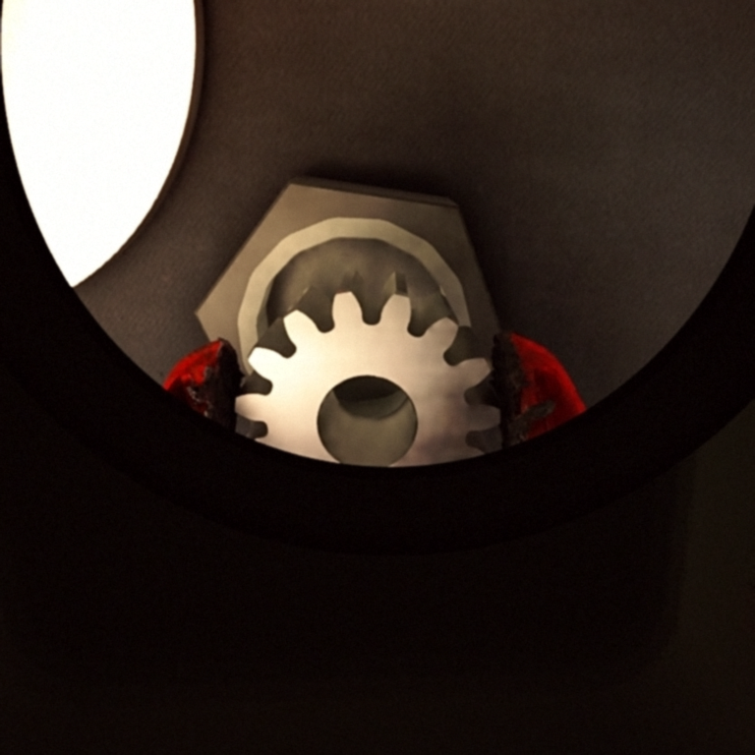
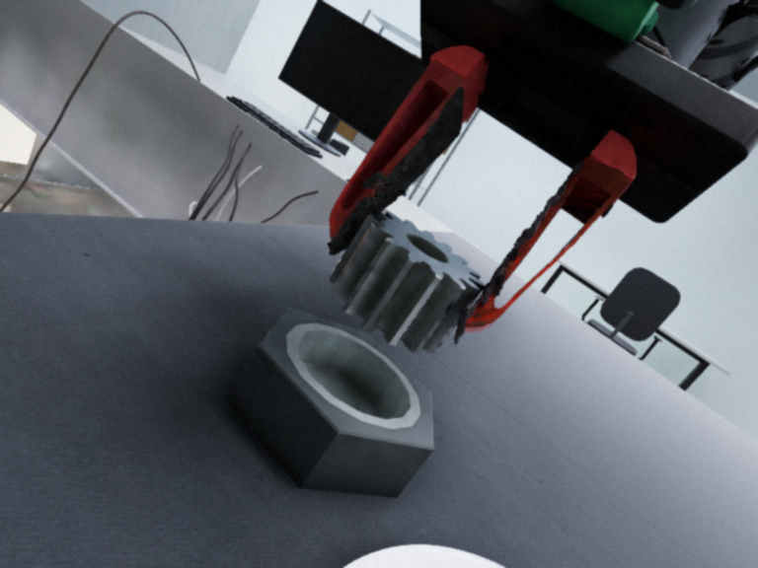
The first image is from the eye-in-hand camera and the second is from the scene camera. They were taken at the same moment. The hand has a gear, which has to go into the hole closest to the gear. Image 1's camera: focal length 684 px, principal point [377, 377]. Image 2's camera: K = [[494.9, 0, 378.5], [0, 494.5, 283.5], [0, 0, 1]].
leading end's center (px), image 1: [371, 379]
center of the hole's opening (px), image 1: [354, 335]
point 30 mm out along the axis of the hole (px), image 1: [350, 380]
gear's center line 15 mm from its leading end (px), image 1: [368, 403]
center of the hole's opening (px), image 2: [355, 371]
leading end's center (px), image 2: [385, 310]
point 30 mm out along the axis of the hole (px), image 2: [403, 299]
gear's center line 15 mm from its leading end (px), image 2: [410, 274]
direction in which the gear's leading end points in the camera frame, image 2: [-0.51, 0.79, 0.34]
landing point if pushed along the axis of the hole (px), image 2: [350, 362]
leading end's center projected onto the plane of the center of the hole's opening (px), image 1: [371, 346]
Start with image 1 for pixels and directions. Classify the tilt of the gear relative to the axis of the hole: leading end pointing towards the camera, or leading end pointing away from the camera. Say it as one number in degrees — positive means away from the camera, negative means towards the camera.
4
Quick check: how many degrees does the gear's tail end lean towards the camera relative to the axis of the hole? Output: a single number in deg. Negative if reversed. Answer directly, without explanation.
4
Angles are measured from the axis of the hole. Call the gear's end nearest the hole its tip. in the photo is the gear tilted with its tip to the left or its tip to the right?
right
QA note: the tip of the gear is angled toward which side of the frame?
Right
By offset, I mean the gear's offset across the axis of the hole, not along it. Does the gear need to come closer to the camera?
Yes.
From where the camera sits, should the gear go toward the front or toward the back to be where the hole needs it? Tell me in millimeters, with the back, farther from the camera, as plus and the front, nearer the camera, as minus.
-2.3 mm
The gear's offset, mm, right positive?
3.8 mm
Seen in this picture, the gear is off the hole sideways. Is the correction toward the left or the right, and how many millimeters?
Toward the left, 3.8 mm
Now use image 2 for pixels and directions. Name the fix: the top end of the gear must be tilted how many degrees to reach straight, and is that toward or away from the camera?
4 degrees away from the camera
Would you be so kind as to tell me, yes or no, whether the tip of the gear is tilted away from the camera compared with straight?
Yes
